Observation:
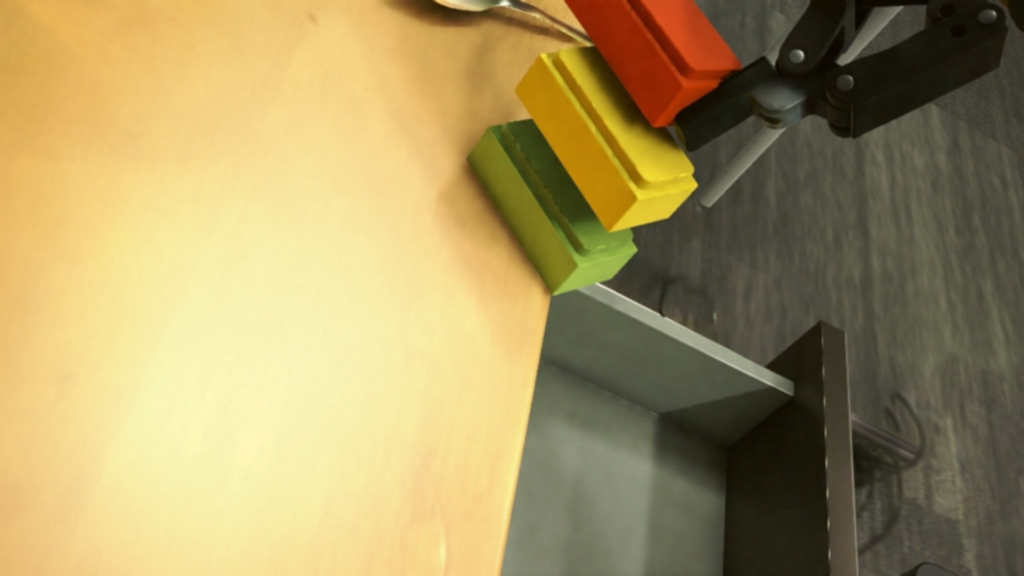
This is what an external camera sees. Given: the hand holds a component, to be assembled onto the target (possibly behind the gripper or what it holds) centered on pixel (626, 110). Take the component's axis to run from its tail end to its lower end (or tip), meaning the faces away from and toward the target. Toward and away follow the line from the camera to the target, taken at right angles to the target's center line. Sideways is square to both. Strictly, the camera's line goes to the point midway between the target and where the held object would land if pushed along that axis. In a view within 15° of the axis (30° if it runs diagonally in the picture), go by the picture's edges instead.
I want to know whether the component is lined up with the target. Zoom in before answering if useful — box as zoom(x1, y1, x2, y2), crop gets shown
zoom(490, 0, 810, 320)
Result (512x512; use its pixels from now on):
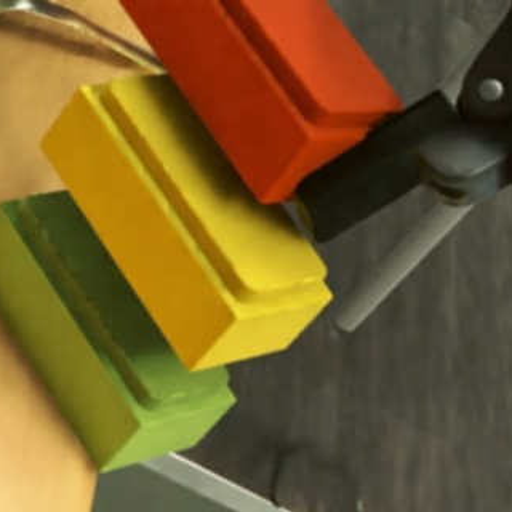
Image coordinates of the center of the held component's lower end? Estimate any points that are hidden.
(235, 95)
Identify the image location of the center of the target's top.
(218, 176)
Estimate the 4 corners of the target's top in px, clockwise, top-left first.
(103, 77), (188, 69), (334, 275), (251, 293)
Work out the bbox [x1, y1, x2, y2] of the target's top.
[103, 69, 334, 293]
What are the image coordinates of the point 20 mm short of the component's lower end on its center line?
(283, 25)
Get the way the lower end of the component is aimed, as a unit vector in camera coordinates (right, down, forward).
[-0.45, 0.61, 0.66]
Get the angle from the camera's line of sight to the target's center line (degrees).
56.5°
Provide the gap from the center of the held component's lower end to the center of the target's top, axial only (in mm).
6 mm
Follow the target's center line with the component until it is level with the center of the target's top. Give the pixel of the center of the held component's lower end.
(220, 113)
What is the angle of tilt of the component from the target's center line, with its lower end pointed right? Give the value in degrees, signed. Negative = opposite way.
2.8
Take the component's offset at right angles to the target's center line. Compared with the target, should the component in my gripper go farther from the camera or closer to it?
It should go closer to the camera.
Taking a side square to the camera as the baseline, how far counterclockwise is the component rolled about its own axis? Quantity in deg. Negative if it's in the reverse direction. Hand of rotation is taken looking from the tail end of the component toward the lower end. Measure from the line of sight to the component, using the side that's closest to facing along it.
-34.8
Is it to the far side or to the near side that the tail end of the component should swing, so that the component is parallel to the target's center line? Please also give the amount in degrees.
Near side, 2.3°
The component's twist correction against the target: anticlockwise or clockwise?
The twist correction is anticlockwise.
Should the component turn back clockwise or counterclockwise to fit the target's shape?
counterclockwise
